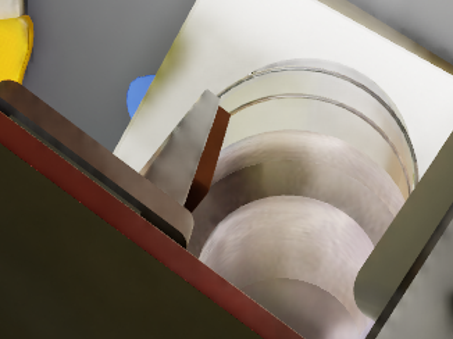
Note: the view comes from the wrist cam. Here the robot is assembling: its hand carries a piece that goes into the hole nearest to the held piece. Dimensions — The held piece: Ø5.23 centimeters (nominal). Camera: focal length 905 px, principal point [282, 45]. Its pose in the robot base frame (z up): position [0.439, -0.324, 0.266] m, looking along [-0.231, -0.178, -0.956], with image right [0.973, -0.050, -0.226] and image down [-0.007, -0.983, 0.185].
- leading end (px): [297, 181]
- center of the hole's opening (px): [305, 167]
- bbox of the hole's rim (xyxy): [195, 58, 413, 273]
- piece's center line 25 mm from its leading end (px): [293, 229]
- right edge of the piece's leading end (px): [418, 184]
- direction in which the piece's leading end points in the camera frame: [0.05, -0.22, 0.97]
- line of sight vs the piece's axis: 21°
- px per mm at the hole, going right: 4.1
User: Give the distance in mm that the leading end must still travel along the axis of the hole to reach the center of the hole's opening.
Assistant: Unclear from nearly end-on: roughly 6 to 29 mm. A side view would help.
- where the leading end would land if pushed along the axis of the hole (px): [289, 158]
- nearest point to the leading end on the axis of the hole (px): [314, 190]
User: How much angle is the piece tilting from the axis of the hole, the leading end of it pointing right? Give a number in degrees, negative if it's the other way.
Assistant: 6
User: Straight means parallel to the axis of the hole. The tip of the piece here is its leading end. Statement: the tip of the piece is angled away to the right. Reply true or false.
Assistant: true
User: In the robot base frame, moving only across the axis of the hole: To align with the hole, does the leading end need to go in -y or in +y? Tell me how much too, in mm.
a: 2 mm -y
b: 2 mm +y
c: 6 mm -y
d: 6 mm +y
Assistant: a
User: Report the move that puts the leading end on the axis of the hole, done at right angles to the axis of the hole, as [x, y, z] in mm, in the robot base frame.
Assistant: [3.6, -2.4, -0.9]
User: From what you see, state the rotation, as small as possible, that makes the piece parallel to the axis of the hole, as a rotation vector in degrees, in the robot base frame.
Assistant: [-7, 7, 2]
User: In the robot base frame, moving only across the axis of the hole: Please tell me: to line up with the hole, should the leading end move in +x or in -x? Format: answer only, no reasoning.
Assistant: +x
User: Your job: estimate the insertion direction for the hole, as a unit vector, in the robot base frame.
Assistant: [-0.29, -0.09, -0.95]
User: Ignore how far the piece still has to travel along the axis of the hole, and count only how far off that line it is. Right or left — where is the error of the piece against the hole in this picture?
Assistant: Left
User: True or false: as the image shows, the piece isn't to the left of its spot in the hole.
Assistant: False
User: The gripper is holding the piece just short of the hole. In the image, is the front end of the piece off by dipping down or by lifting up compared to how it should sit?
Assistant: up
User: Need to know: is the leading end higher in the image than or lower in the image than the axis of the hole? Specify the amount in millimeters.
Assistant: 2 mm higher
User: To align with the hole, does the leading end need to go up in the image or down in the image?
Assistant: down
